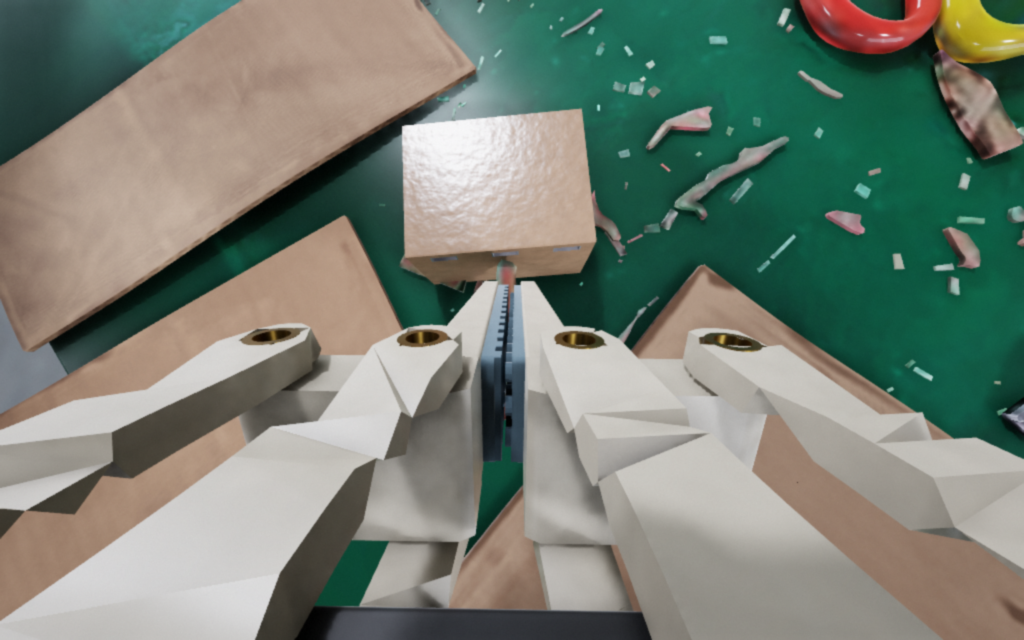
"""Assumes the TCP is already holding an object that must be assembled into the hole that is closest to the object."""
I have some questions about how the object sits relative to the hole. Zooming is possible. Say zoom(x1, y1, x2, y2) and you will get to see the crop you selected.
zoom(460, 220, 560, 320)
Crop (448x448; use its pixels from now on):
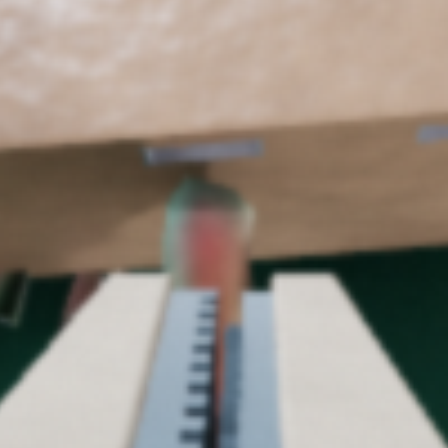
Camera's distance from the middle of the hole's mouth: 11.5 cm
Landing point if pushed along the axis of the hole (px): x=202, y=162
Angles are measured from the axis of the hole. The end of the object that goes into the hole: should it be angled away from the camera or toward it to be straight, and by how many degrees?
Toward the camera, 5°
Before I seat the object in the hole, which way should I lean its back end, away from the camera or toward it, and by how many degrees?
Away from the camera, by 5 degrees.
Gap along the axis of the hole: 1.5 mm
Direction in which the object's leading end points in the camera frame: [-0.05, -0.97, 0.24]
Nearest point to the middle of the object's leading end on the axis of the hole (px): x=203, y=171
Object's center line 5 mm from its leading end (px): x=207, y=243
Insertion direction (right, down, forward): [-0.07, -0.99, 0.16]
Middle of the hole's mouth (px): x=202, y=152
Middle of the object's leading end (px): x=204, y=180
